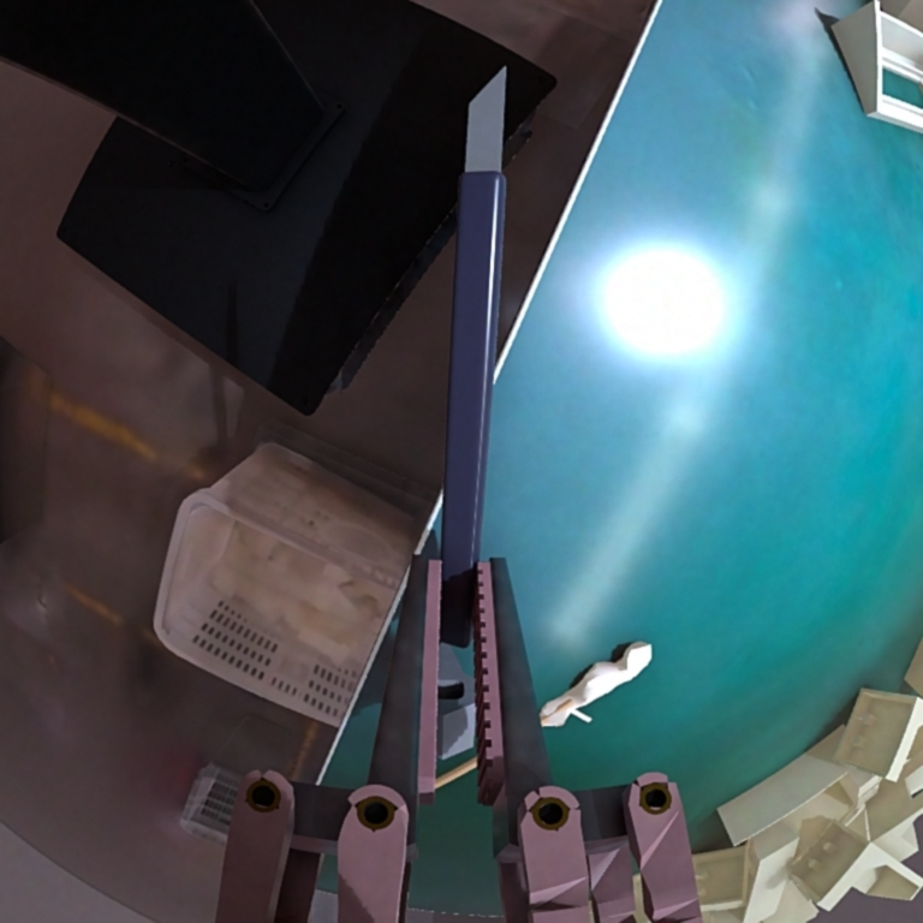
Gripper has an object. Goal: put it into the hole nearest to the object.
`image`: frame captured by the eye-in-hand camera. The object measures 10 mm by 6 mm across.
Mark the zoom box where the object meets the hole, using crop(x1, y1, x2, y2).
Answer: crop(350, 580, 570, 800)
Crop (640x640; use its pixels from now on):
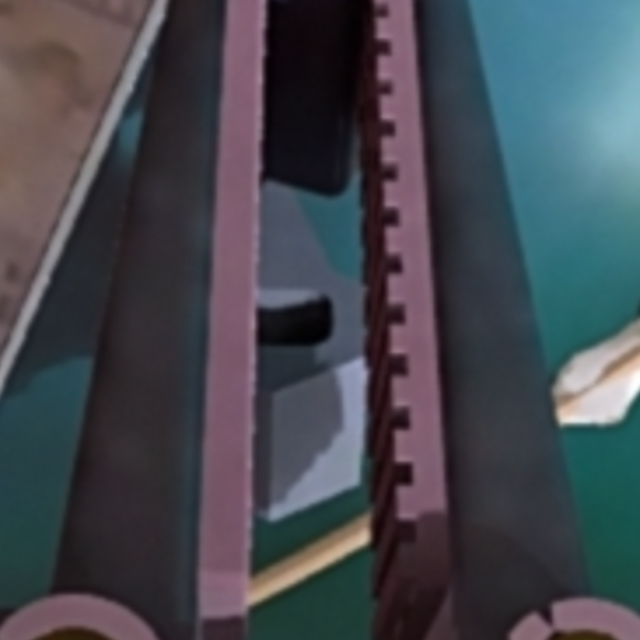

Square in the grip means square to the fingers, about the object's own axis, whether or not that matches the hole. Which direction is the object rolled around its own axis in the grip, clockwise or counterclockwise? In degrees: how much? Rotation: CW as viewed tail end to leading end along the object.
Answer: Clockwise, 22°

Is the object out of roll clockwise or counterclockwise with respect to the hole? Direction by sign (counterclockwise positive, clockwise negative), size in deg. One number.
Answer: -21

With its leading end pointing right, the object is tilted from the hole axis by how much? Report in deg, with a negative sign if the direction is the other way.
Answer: -1
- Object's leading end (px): (304, 179)
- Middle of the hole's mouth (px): (273, 316)
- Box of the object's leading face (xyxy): [254, 154, 355, 206]
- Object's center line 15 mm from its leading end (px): (312, 60)
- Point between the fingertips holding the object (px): (313, 29)
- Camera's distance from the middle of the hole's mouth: 15.0 cm
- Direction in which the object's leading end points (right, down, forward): [-0.06, 0.95, 0.32]
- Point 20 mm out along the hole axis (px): (276, 178)
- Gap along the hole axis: 20.1 mm
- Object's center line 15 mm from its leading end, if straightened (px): (309, 57)
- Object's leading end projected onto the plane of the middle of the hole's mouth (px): (299, 318)
